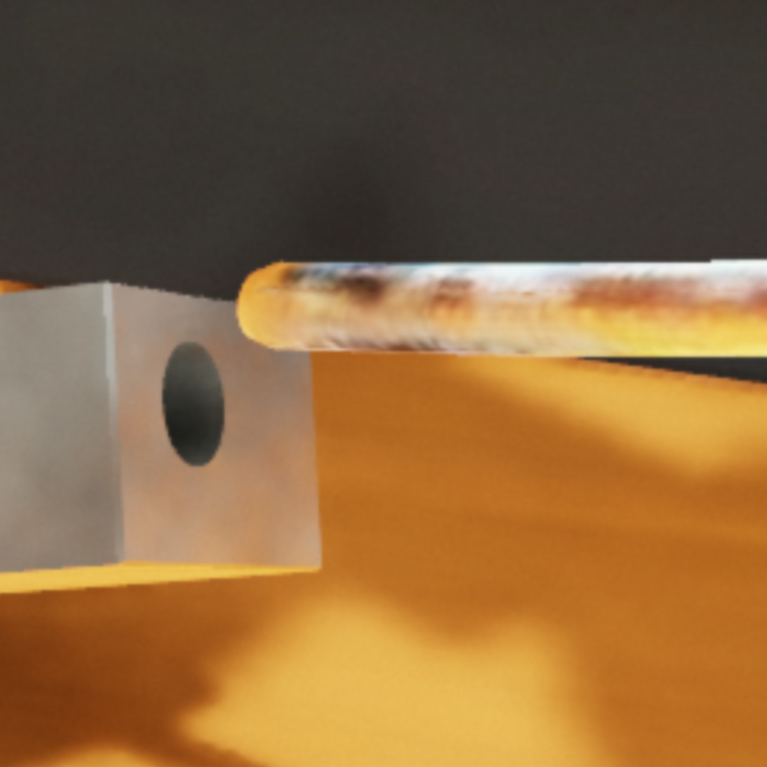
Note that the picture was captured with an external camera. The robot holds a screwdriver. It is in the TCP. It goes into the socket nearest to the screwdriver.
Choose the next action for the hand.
Tilt the screwdriver's rear end 7° up in the image and 8° away from the camera, pivoting on its leading end. Shift the screwdriver 7 mm down in the image and 7 mm away from the camera. Then push it straight in.
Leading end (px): (255, 305)
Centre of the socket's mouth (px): (193, 403)
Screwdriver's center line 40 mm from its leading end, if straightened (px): (756, 251)
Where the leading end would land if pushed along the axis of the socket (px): (142, 317)
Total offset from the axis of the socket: 10 mm
